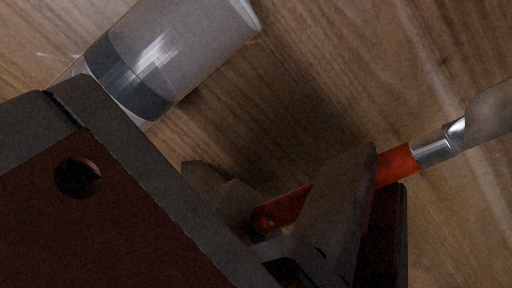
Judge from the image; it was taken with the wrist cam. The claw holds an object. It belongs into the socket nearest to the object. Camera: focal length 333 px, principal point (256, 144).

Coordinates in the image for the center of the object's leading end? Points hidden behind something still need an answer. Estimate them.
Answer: (255, 223)
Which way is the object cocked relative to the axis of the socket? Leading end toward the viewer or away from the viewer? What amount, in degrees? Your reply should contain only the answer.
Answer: away, 8 degrees
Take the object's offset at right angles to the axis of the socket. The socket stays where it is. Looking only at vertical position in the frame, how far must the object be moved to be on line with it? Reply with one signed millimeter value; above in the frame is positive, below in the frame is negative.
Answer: -4 mm
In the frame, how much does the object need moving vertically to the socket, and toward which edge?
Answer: 4 mm, toward the bottom edge
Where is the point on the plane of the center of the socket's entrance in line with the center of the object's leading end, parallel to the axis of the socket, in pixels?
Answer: (252, 224)
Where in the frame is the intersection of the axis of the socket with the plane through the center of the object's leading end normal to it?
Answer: (258, 231)
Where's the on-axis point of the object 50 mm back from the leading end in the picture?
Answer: (337, 188)
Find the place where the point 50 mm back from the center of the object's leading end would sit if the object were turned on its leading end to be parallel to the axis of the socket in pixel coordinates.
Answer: (343, 186)
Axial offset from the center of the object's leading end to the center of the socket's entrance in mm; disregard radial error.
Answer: 2 mm
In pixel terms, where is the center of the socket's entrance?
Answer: (256, 231)
